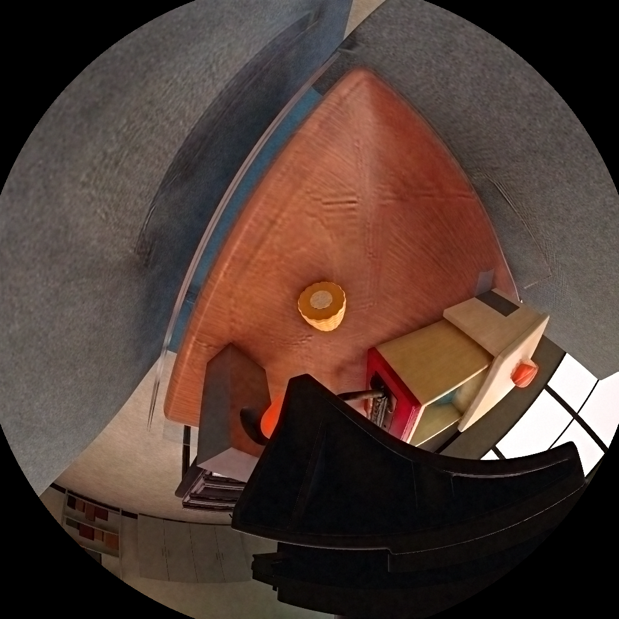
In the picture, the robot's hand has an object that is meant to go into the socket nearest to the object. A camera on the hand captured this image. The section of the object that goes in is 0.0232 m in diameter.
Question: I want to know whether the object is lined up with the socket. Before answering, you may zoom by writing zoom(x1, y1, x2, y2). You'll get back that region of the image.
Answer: zoom(210, 380, 310, 480)
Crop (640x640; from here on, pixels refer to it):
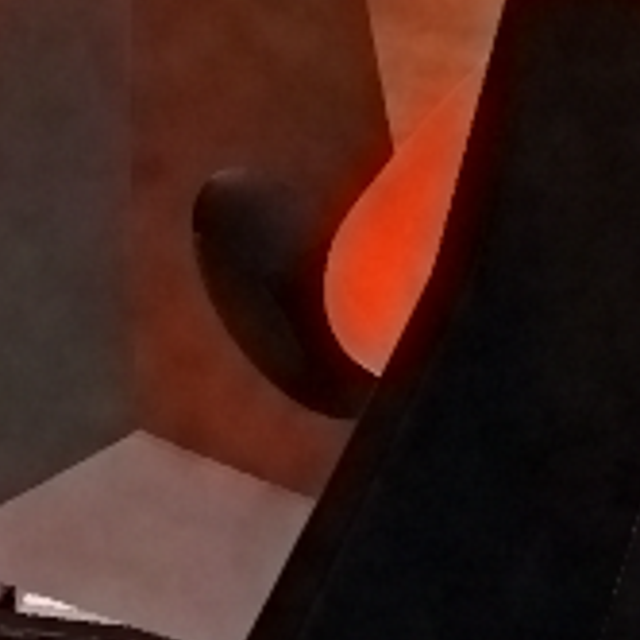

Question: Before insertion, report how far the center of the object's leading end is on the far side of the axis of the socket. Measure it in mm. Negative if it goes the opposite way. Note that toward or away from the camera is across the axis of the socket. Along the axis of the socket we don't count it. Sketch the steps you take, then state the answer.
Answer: Leading end at (346, 331), socket at (299, 291)
Gap along the axis ≈ 2.2 mm
Pushed straight in, it lands at (330, 341)
Its miss has a component of 2.0 px closer to the camera
Scale that way ≈ 5.34 px/mm
Offset = 2.0 / 5.34 = 0.4 mm
So: -0.4

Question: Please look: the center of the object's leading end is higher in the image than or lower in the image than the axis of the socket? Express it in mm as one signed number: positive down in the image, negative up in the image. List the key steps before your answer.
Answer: Leading end at (346, 331), socket at (299, 291)
Gap along the axis ≈ 2.2 mm
Pushed straight in, it lands at (330, 341)
Its miss has a component of 58.2 px down in the image
Scale that way ≈ 10.17 px/mm
Offset = 58.2 / 10.17 = 5.7 mm
So: +5.7

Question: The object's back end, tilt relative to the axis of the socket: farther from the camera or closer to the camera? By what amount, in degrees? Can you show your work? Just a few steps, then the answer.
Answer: If it were straight, the object would be seen about 58° from end-on
It's seen about 58° from end-on
Its back end leans 58 - 58 = 0°
So: 0°

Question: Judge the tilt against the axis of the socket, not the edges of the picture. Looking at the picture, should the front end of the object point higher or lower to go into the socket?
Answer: lower

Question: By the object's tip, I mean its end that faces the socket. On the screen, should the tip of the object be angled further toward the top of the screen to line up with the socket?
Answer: No
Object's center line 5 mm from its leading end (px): (385, 311)
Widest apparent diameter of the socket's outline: 289 px
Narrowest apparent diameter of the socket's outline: 152 px
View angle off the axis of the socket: 58°
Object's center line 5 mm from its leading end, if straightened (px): (383, 308)
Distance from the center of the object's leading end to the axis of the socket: 5.7 mm
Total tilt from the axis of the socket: 3°
